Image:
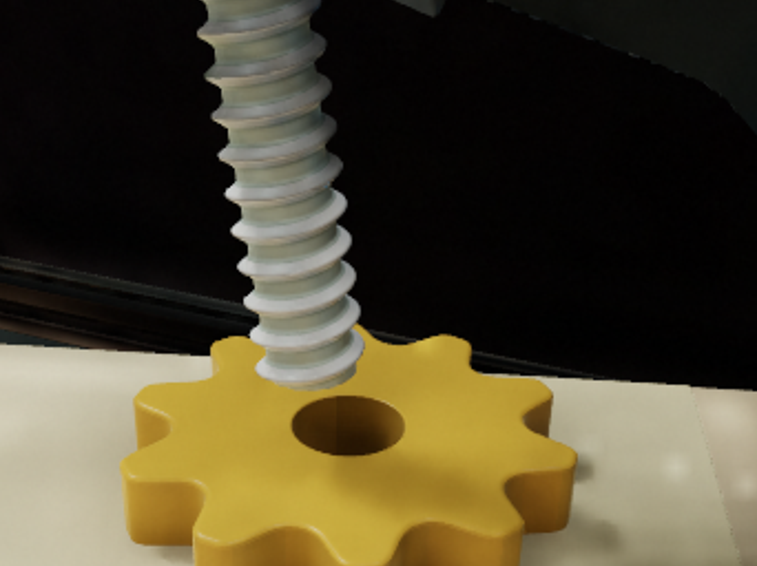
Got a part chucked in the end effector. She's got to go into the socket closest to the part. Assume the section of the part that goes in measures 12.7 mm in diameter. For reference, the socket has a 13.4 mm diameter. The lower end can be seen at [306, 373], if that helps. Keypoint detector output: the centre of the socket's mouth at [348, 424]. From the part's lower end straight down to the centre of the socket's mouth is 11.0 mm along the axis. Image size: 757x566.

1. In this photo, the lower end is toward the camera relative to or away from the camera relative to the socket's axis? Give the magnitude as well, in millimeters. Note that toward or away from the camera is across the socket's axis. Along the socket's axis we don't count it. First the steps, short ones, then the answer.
Lower end at [306, 373], socket at [348, 424]
Gap along the axis ≈ 11.0 mm
Pushed straight in, it lands at [307, 456]
Its miss has a component of 32.9 px toward the camera
Scale that way ≈ 4.69 px/mm
Offset = 32.9 / 4.69 = 7.0 mm
Final answer: 7.0 mm toward
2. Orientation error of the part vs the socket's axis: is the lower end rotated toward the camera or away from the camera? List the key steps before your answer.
If it were straight, the part would be seen about 60° from end-on
It's seen about 63° from end-on
Its tail end leans 63 - 60 = 3° away from the camera, so its lower end points toward the camera
Final answer: Toward
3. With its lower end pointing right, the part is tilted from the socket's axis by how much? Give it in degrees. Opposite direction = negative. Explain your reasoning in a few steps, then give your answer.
Lower end at [306, 373]
30 mm back along its center line: [265, 103]
If it were straight, that would be at [305, 106]
The difference has a component of 40.6 px left
At about 10.3 px/mm, that's 40.6 / 10.3 = 3.9 mm
Its tail end leans asin(3.9 / 30) = 7° that way, so its lower end points right
Final answer: 7
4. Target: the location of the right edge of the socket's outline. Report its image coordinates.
[405, 424]
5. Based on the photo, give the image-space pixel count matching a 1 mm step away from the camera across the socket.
4.5
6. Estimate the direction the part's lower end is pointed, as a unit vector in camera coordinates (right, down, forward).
[0.10, 0.88, 0.47]
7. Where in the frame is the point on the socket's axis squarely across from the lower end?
[349, 343]
